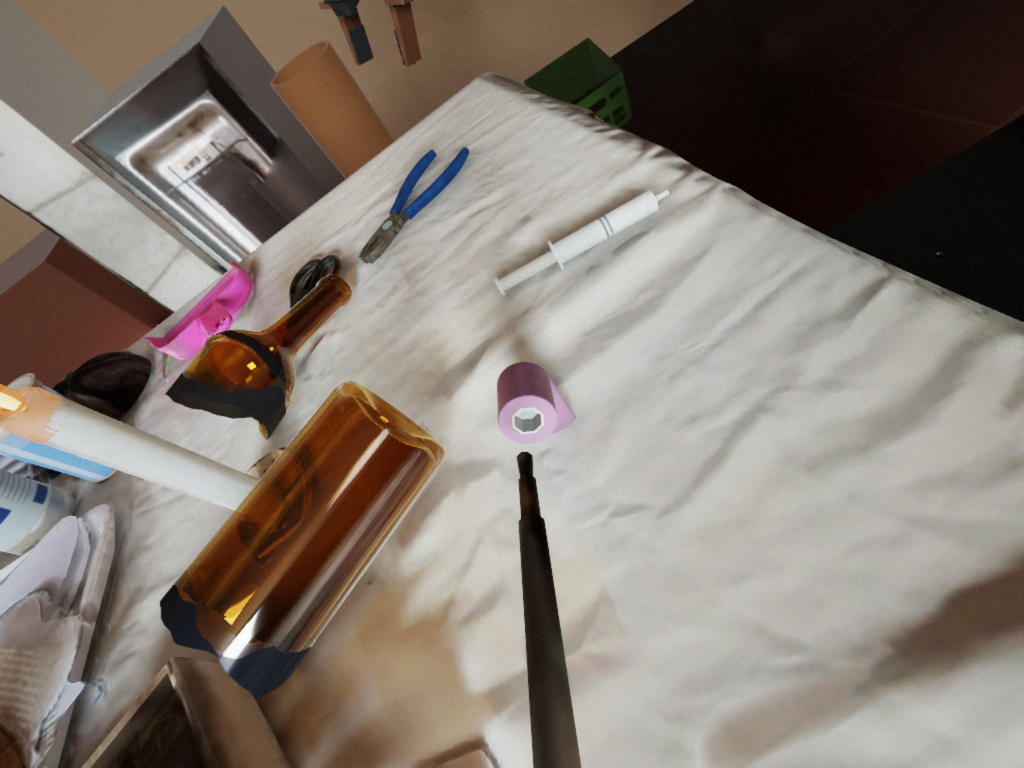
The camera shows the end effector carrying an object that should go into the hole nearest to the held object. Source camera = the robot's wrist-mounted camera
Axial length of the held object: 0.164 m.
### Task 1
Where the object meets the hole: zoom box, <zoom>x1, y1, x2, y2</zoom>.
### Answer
<zoom>420, 380, 570, 530</zoom>
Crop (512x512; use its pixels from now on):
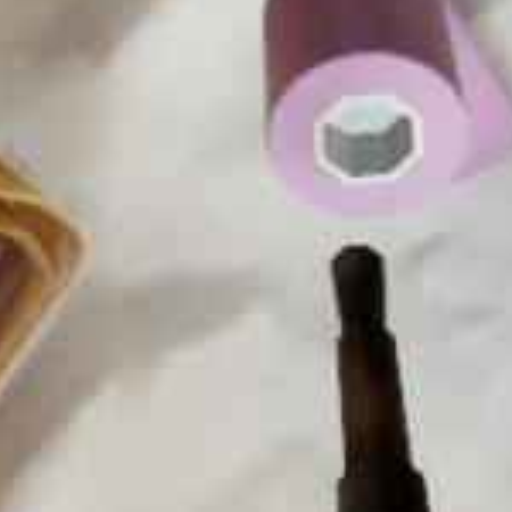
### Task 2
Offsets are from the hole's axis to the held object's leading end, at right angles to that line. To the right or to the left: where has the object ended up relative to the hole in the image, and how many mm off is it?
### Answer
To the left, 3.2 mm
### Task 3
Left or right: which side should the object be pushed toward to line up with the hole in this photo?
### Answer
right
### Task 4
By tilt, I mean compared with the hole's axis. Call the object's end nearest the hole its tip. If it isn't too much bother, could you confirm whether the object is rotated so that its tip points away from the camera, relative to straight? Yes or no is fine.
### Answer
Yes
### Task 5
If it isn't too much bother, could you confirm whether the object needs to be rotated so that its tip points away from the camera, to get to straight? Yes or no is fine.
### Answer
No
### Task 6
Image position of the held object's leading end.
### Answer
(357, 265)
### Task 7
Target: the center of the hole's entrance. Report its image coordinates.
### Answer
(368, 139)
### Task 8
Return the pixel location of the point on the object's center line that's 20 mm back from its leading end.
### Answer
(366, 349)
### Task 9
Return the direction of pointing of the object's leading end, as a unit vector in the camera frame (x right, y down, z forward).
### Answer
[-0.02, -0.31, 0.95]
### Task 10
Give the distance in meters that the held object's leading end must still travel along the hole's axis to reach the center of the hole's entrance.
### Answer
0.0254 m
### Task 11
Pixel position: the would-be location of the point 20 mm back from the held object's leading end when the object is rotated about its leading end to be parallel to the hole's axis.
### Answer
(369, 383)
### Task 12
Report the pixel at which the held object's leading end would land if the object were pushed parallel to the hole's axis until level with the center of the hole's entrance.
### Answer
(344, 142)
